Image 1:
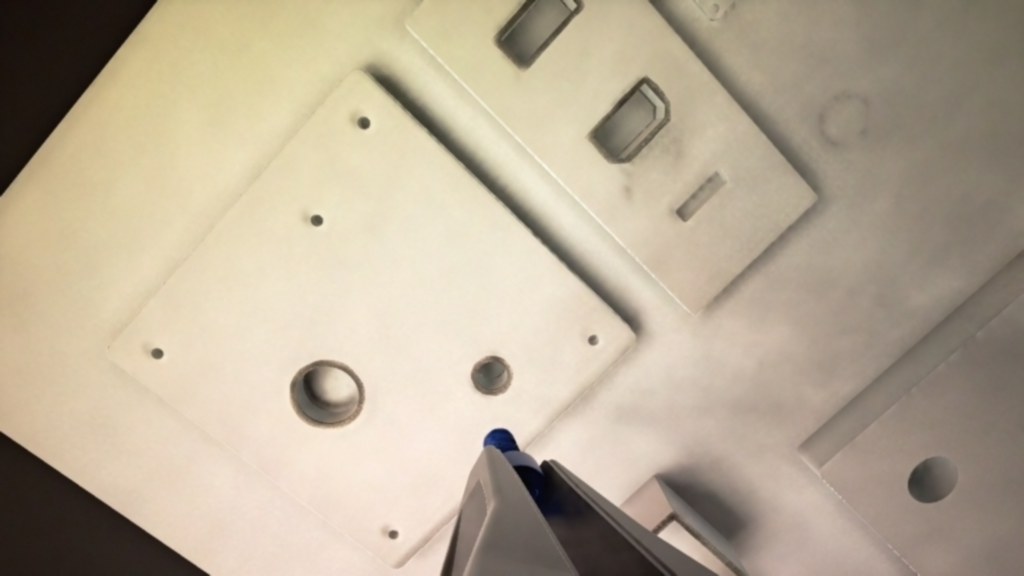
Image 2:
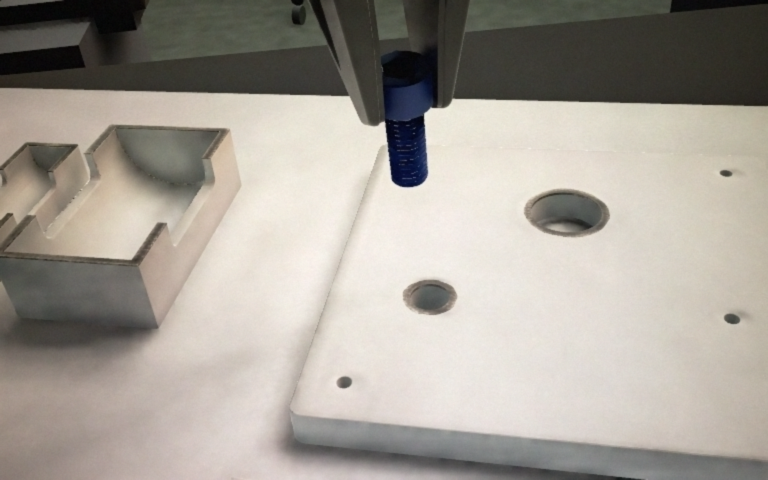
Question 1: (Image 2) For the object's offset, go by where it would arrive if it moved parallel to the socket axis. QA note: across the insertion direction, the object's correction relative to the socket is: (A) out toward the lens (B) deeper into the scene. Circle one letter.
A
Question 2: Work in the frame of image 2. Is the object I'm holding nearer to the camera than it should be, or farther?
It's farther than it should be.
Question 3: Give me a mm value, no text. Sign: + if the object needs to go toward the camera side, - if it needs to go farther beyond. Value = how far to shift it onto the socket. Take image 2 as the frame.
3
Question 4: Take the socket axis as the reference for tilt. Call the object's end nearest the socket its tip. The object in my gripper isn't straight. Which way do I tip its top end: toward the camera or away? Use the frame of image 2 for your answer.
Away from the camera.
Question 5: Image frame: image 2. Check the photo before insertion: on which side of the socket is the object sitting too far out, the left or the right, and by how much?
The left, 3 mm
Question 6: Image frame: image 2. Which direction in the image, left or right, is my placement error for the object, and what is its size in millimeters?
Left, 3 mm
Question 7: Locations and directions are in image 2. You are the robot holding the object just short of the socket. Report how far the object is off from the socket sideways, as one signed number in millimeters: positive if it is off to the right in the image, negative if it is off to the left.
-3 mm
